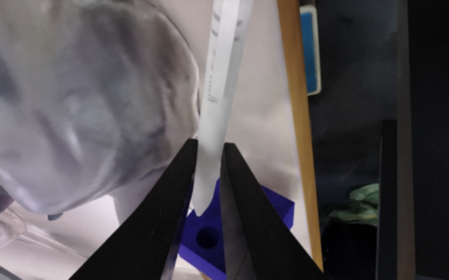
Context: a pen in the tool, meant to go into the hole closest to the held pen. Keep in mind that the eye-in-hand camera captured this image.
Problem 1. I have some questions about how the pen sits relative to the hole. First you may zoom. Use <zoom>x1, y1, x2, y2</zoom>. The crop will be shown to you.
<zoom>110, 160, 230, 280</zoom>
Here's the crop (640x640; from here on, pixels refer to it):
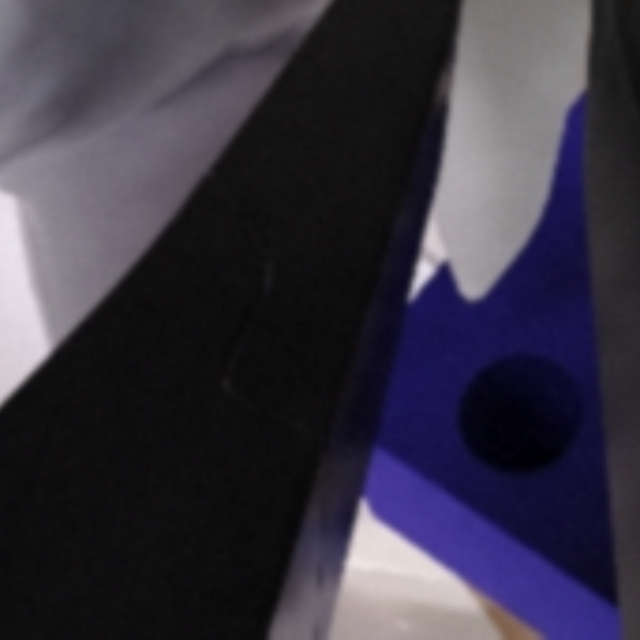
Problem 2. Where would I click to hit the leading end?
(470, 301)
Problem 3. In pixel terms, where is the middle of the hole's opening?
(520, 412)
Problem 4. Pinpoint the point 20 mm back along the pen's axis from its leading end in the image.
(488, 196)
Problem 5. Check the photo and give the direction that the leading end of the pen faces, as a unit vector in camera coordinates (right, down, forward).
[-0.13, 0.62, 0.78]
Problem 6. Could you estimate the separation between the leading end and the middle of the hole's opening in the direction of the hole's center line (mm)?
8.3 mm
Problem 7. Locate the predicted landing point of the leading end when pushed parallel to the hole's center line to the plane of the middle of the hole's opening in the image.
(484, 342)
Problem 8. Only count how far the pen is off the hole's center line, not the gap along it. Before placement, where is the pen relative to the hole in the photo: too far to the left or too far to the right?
It's too far to the left.
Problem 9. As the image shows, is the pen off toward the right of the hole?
No
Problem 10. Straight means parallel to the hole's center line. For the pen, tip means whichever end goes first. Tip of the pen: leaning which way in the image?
Left
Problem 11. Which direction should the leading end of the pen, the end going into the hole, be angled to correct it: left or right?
right
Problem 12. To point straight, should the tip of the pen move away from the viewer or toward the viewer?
toward
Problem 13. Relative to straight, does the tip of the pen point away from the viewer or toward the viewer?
away
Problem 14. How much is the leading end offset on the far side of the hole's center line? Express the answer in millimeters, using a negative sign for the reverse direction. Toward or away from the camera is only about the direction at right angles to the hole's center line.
+8.3
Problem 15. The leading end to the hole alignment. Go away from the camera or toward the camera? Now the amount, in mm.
Toward, 8.3 mm
